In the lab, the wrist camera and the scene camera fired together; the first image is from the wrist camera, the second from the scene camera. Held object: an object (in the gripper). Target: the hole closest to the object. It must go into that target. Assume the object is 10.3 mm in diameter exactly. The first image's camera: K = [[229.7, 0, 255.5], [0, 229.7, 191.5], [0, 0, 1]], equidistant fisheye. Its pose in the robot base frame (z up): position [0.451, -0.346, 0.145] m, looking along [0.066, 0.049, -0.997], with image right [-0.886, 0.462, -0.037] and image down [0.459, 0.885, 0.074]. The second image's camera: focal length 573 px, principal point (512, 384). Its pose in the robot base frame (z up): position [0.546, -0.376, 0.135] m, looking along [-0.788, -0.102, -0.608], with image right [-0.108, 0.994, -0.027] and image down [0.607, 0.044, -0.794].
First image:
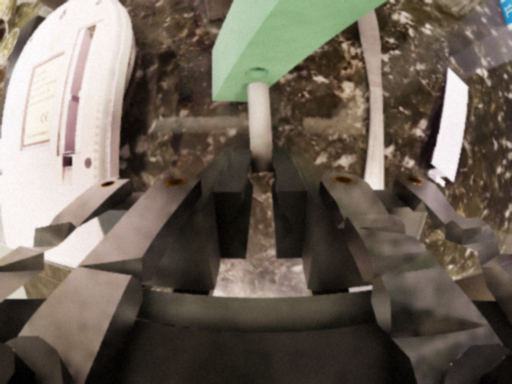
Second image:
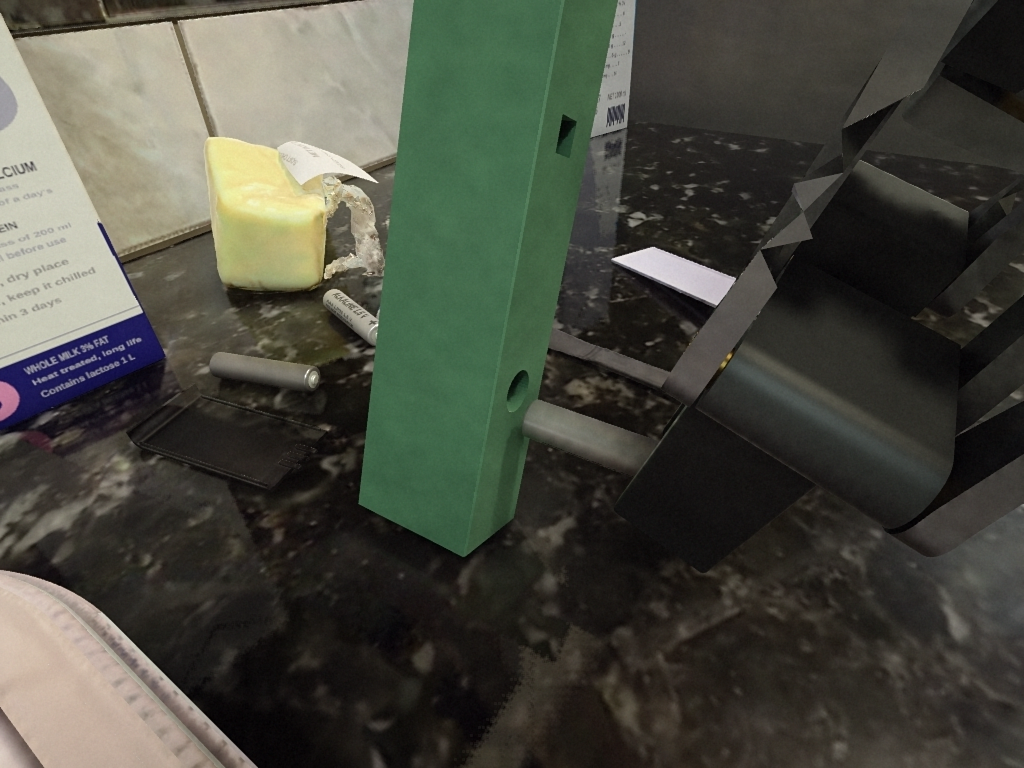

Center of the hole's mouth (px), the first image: (256, 72)
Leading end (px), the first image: (257, 84)
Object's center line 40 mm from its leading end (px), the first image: (262, 165)
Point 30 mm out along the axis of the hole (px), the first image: (260, 134)
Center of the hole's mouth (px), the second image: (517, 391)
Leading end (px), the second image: (529, 417)
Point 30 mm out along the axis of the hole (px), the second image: (629, 429)
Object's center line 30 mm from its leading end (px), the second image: (639, 457)
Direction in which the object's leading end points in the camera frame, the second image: [-0.86, -0.29, 0.42]
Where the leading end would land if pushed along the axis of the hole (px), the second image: (518, 413)
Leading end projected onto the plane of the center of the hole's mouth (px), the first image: (257, 79)

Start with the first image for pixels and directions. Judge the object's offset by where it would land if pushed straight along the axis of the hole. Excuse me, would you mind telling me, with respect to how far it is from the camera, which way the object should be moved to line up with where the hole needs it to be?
Nearer the camera

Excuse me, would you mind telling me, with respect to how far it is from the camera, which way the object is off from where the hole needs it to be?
Too far from the camera
